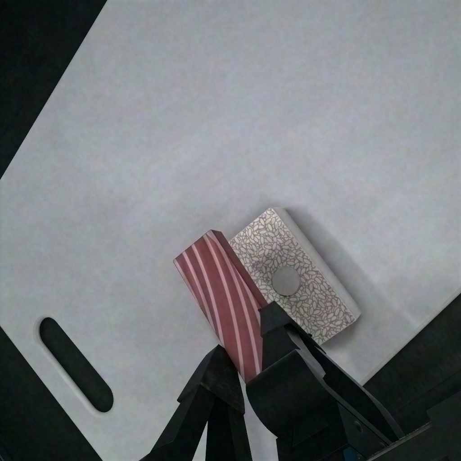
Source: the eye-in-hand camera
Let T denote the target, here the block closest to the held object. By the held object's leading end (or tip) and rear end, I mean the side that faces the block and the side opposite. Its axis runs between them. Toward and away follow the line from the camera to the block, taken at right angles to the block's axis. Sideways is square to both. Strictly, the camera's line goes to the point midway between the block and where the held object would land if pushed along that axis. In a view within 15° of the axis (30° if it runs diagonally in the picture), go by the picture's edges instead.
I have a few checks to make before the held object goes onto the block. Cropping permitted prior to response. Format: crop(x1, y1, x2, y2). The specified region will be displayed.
crop(100, 200, 340, 440)
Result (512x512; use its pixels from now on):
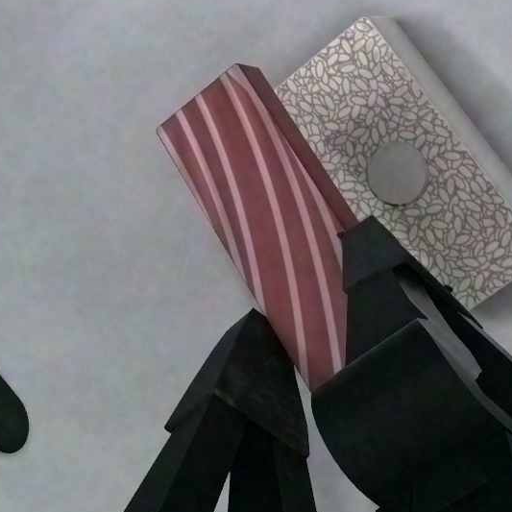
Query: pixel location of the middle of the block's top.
(395, 174)
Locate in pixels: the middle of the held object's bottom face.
(308, 243)
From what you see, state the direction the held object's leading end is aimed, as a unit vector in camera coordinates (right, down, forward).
[0.45, 0.10, 0.89]
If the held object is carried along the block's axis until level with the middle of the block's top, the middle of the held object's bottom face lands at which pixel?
(368, 211)
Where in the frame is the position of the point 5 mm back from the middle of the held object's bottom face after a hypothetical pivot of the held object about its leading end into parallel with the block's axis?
(298, 248)
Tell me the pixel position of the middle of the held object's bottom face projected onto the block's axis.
(339, 200)
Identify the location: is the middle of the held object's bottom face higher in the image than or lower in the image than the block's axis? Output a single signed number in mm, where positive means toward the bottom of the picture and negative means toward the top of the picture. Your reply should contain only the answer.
5.0
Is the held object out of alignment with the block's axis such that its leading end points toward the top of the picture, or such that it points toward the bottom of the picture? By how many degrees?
8.7° down
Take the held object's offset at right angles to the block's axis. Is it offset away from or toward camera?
Away
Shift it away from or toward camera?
Toward
